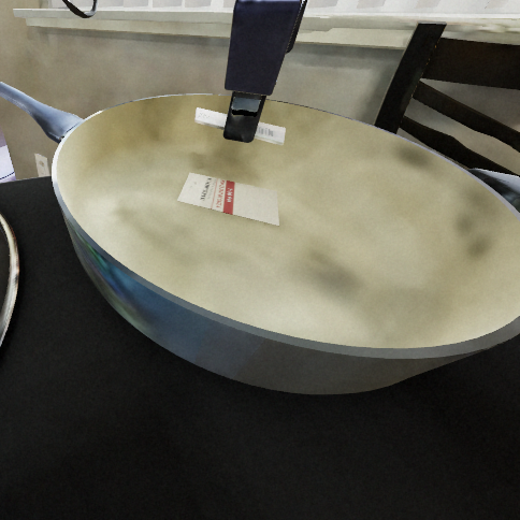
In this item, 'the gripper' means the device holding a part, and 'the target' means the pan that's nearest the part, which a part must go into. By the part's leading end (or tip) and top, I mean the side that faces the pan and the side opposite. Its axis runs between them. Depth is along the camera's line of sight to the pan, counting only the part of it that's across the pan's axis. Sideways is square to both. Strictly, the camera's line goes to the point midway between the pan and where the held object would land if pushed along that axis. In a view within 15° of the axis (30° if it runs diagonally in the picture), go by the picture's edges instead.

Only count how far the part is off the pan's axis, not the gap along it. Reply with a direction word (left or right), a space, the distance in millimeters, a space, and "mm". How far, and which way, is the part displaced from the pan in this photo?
left 5.0 mm

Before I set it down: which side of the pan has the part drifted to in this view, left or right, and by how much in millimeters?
Left, 5.0 millimeters

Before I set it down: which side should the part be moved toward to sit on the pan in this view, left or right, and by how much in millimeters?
Right, 5.0 millimeters

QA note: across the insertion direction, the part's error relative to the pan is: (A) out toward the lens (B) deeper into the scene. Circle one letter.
B

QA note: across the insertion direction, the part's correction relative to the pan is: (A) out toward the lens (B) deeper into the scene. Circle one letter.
A

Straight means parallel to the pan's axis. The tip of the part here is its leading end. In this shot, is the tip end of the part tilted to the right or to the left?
It's tilted to the left.

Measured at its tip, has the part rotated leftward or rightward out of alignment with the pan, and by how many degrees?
Leftward, 5°

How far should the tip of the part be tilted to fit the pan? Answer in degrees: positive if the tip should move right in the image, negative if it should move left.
+5°
